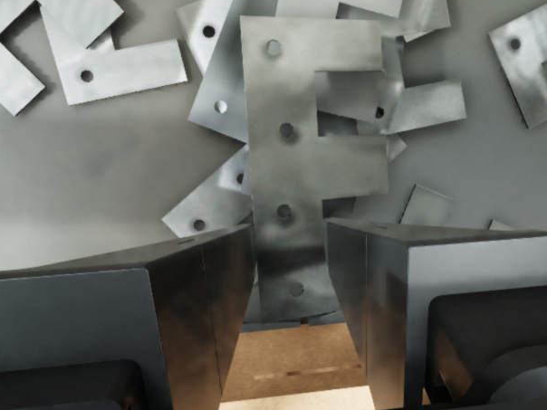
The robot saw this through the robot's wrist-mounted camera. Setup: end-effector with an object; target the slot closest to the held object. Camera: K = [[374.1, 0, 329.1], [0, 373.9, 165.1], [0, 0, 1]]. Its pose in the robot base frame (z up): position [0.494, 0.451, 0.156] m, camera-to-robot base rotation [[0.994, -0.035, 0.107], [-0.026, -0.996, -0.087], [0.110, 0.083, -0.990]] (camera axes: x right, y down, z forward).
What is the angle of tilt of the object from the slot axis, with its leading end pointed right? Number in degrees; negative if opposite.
0
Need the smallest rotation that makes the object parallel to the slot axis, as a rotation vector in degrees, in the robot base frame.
[2, 0, 0]
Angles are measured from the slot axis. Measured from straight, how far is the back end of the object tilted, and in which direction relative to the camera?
2°, away from the camera
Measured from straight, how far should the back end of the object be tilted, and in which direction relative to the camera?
2°, toward the camera
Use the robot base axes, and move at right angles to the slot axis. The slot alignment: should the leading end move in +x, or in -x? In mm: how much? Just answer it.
-x, 4 mm
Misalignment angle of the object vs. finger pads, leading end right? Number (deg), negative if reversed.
0
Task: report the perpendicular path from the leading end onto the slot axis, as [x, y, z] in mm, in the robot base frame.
[-4.1, -0.1, -5.5]
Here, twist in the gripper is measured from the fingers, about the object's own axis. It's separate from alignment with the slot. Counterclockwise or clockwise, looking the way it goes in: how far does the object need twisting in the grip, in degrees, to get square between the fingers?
clockwise, 9 degrees
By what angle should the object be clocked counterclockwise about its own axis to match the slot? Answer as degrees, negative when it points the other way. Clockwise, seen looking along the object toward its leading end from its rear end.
-9
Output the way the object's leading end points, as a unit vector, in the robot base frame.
[0.03, -1.00, 0.04]
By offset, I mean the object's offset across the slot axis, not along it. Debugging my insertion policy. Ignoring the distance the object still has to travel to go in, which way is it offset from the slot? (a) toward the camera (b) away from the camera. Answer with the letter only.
a
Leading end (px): (330, 311)
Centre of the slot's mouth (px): (320, 370)
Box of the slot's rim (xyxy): [253, 361, 386, 379]
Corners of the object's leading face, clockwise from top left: (260, 322), (392, 299), (393, 300), (261, 324)
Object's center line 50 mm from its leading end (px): (322, 171)
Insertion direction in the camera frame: [0.05, 0.99, 0.09]
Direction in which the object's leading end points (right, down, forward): [0.06, 1.00, 0.05]
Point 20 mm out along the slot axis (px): (318, 319)
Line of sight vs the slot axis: 56°
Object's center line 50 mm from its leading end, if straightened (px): (323, 171)
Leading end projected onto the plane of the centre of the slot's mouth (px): (333, 378)
